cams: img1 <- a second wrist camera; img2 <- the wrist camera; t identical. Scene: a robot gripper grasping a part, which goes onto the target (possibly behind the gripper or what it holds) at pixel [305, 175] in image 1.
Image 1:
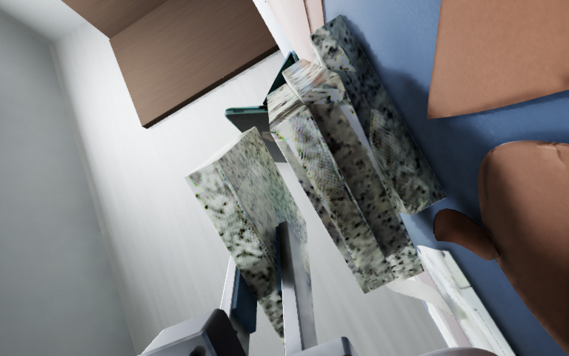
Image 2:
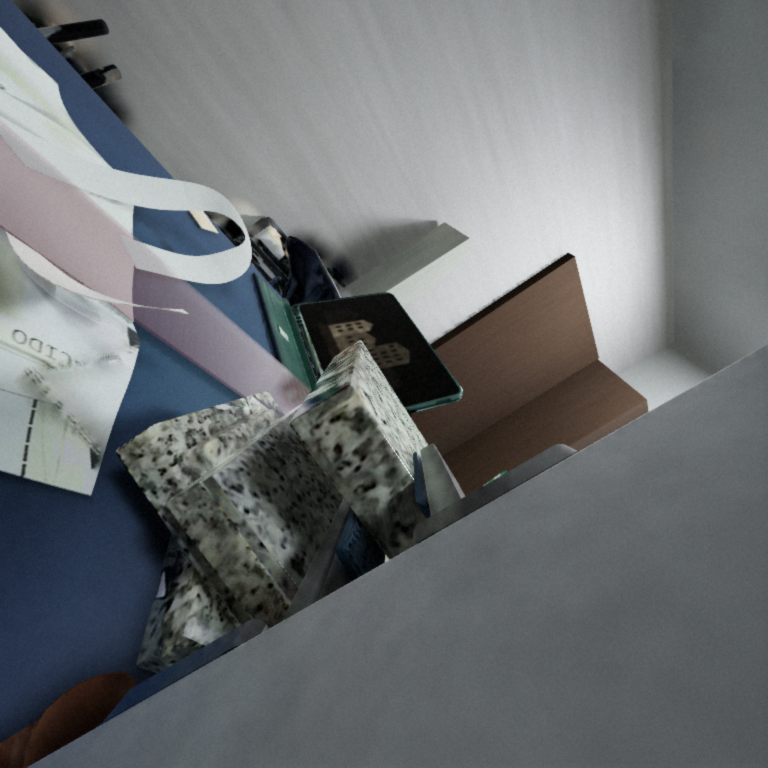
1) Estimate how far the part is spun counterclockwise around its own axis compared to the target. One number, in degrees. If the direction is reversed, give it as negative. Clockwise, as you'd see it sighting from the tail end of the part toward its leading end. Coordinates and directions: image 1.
+6

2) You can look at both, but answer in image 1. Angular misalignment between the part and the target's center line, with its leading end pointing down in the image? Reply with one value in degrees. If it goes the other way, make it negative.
+3

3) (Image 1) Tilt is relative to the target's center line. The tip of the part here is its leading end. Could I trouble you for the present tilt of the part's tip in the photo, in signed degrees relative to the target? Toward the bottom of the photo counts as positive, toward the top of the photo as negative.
+3°

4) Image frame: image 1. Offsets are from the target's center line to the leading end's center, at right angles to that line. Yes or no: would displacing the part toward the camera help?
Yes

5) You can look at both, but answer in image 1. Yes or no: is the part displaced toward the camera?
No

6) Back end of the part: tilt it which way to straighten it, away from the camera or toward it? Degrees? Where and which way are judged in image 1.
Toward the camera, 2°
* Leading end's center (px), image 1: [278, 205]
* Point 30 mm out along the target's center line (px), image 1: [270, 194]
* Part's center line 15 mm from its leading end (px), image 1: [261, 212]
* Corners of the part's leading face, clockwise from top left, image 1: [216, 161], [255, 124], [307, 224], [316, 334]
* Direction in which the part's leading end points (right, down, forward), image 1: [0.89, -0.42, -0.17]
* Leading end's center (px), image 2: [384, 473]
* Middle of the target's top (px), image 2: [347, 516]
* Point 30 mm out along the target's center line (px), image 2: [397, 485]
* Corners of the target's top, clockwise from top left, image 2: [211, 474], [312, 396], [410, 535], [414, 745]
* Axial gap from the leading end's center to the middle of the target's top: 28.7 mm
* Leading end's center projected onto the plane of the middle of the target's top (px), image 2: [336, 503]
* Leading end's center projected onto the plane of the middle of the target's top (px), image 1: [311, 187]
